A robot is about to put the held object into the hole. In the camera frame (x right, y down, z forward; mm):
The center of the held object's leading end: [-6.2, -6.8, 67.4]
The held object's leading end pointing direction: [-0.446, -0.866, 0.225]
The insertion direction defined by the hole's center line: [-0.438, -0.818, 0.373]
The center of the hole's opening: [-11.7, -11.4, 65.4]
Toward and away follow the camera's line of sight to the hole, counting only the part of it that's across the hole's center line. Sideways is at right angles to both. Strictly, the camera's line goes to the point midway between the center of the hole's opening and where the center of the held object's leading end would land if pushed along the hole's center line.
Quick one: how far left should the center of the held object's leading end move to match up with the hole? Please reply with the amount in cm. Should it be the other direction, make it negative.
0.30
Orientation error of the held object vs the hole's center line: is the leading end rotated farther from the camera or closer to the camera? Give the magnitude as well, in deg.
9° closer
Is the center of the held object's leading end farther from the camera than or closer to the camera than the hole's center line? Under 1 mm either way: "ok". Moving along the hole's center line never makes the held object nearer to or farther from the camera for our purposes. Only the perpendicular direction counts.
Farther
